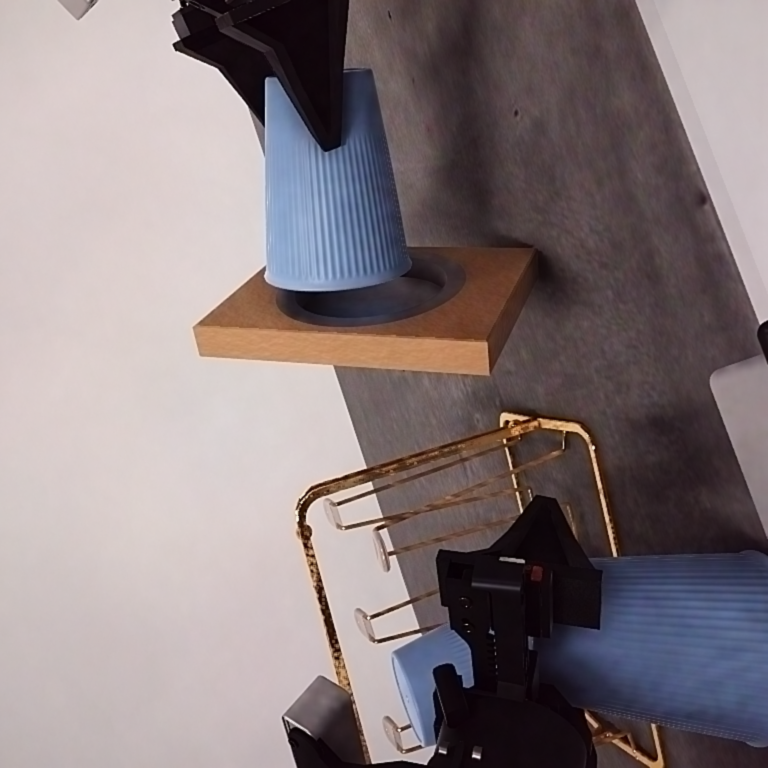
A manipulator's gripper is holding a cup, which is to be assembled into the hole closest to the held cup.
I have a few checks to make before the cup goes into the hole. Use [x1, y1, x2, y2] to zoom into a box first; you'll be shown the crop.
[150, 20, 470, 340]
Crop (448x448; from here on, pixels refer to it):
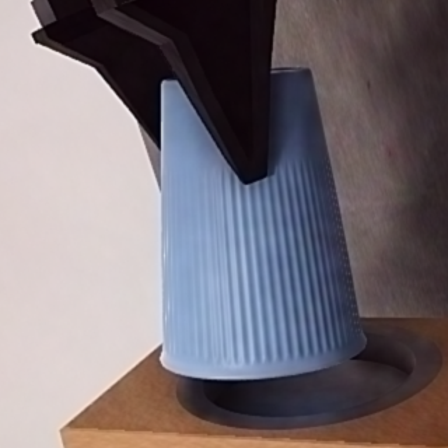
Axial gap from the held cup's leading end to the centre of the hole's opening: 8.1 mm
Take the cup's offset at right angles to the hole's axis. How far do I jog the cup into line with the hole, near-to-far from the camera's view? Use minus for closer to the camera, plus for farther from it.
-8.0 mm
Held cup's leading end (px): (263, 351)
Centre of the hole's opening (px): (308, 370)
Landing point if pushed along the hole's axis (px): (266, 369)
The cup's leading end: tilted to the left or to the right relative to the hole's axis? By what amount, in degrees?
Left, 3°
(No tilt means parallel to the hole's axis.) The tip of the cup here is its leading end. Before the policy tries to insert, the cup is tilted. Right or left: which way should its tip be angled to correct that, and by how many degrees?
Right, 3 degrees
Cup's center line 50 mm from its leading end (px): (252, 227)
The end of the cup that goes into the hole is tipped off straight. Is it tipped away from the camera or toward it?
toward
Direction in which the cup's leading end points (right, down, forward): [0.07, 0.92, 0.38]
